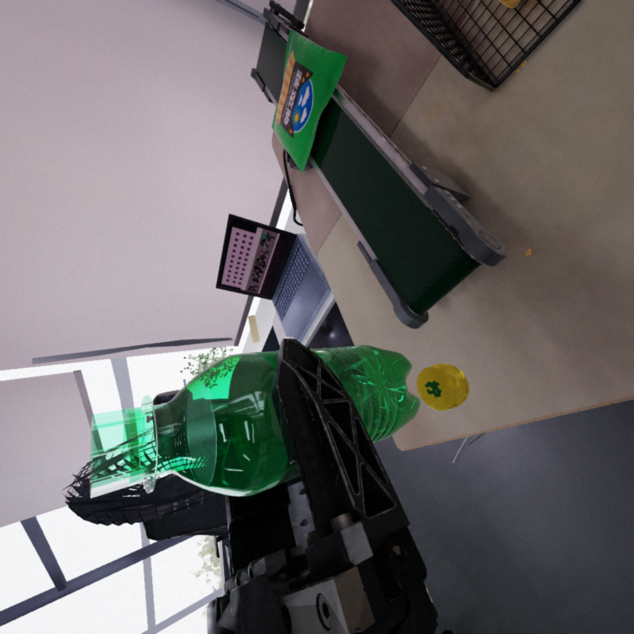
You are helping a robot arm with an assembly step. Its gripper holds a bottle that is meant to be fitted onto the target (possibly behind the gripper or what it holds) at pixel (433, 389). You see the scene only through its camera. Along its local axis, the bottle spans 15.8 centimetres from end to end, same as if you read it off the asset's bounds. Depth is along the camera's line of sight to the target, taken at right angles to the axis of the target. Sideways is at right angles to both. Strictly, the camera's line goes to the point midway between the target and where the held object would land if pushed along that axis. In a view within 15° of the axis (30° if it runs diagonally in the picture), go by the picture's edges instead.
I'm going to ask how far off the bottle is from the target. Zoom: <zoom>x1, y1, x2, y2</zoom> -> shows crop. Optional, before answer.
<zoom>330, 310, 500, 480</zoom>
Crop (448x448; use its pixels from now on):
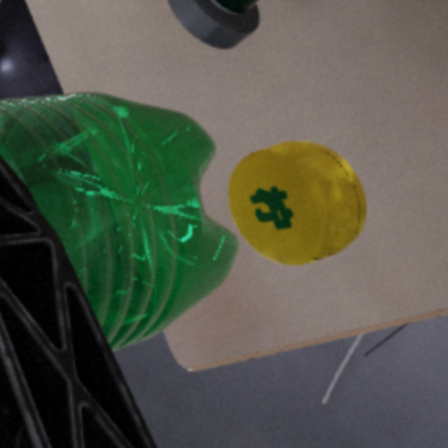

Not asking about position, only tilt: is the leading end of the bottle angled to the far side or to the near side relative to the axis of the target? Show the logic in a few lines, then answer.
Leading end at (150, 200)
30 mm back along its center line: (73, 218)
If it were straight, that would be at (61, 224)
The difference has a component of 12.2 px to the near side
At about 2.55 px/mm, that's 12.2 / 2.55 = 4.8 mm
Its back end leans asin(4.8 / 30) = 9° that way, so its leading end points to the far side
=> Far side

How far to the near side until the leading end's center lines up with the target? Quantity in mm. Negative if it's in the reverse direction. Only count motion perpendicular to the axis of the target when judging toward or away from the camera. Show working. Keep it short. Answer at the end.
Leading end at (150, 200), target at (272, 208)
Gap along the axis ≈ 21.7 mm
Pushed straight on, it lands at (205, 185)
Its miss has a component of 53.4 px to the far side
Scale that way ≈ 2.97 px/mm
Offset = 53.4 / 2.97 = 18.0 mm
=> 18.0
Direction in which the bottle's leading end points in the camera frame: [0.76, 0.02, 0.64]
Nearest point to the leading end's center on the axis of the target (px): (215, 226)
